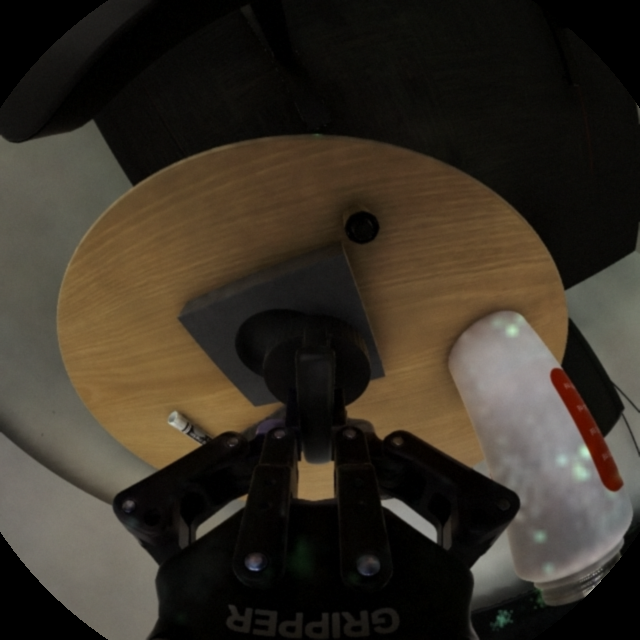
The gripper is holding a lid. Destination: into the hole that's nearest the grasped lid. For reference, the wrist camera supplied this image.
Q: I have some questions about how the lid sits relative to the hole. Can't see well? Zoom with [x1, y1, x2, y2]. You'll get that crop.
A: [150, 190, 450, 490]
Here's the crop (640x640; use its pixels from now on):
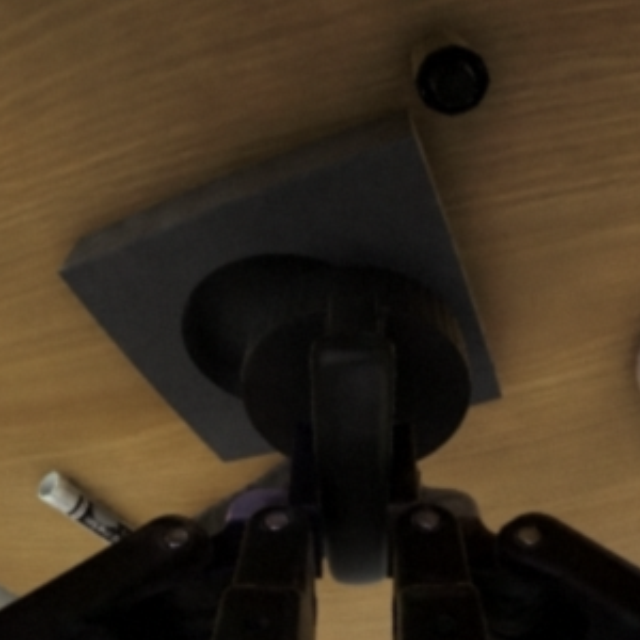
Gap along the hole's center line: 0.008 m
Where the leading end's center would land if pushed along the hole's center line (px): (355, 340)
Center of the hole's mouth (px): (287, 342)
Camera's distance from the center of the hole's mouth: 18.9 cm
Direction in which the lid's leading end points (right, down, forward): [-0.01, -0.50, 0.86]
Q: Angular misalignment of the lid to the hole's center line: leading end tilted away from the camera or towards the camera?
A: Away
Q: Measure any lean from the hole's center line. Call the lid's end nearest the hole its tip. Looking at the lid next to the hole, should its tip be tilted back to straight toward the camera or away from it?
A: Its tip should be tilted back toward the camera.
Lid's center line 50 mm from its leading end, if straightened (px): (356, 493)
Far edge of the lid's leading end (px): (347, 432)
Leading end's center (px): (355, 357)
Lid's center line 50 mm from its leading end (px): (354, 478)
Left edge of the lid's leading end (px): (248, 349)
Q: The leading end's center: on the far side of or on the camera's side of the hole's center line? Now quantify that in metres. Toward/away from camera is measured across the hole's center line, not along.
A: Camera's side, 0.003 m
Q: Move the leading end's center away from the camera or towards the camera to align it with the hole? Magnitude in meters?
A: Away, 0.003 m
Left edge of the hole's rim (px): (181, 335)
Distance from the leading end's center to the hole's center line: 0.023 m
